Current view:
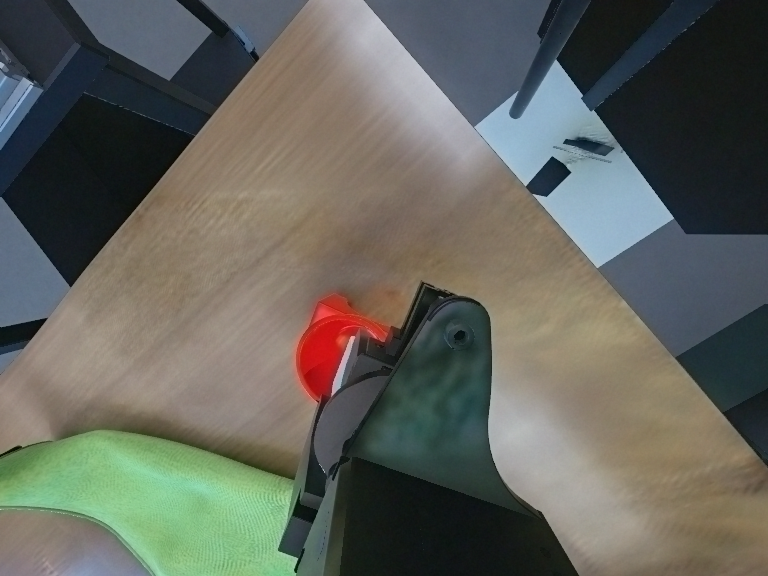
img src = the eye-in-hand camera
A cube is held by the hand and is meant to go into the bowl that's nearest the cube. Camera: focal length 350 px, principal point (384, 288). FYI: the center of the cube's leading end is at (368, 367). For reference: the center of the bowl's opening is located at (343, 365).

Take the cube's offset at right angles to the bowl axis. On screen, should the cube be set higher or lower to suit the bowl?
lower
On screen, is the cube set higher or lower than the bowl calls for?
higher
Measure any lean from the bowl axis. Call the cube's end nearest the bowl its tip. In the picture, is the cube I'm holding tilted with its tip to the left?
Yes
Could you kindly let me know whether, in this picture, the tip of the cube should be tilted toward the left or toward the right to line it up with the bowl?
The tip should be tilted toward the right.
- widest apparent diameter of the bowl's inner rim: 93 px
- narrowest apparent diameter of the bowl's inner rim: 85 px
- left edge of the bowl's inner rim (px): (300, 362)
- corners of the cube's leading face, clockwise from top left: (351, 334), (404, 352), (384, 399), (332, 383)
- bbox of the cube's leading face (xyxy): [332, 334, 404, 399]
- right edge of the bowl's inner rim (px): (390, 368)
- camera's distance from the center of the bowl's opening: 16.4 cm
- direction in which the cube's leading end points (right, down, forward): [-0.09, -0.19, 0.98]
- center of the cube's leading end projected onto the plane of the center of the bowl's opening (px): (372, 361)
